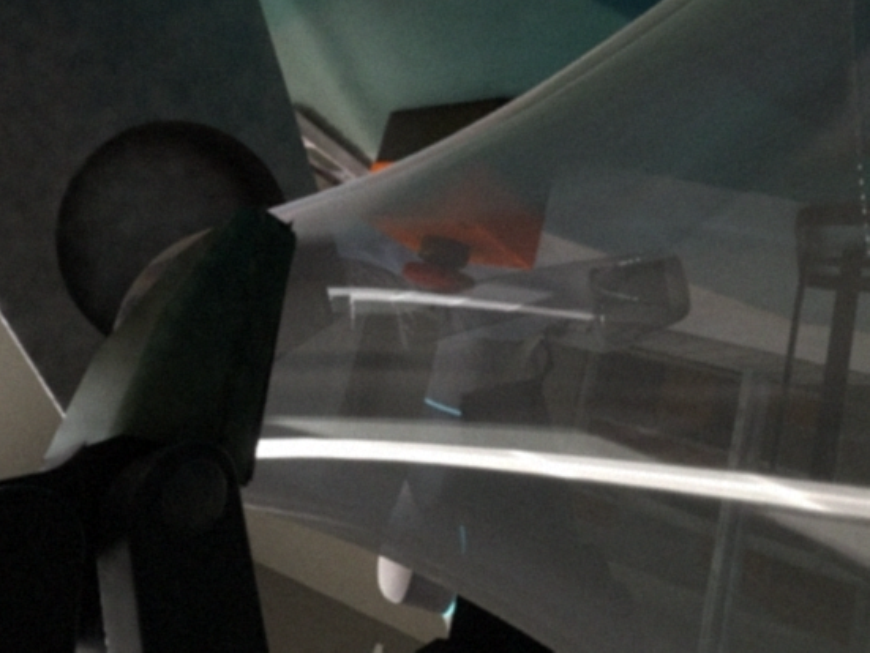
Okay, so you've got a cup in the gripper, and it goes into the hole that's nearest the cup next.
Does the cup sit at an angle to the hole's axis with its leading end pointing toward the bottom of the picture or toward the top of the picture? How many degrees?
12.6 deg down

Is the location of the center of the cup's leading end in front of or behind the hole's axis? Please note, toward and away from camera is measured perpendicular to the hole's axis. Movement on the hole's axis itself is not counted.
behind

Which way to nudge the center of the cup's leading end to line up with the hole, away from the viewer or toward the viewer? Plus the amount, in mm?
13.2 mm toward
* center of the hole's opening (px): (194, 242)
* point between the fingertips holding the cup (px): (402, 287)
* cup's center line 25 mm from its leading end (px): (299, 352)
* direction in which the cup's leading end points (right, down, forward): [-0.72, 0.12, 0.69]
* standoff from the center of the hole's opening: 24.1 mm
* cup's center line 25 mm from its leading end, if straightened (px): (295, 375)
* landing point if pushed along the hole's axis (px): (206, 337)
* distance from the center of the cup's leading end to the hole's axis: 30.3 mm
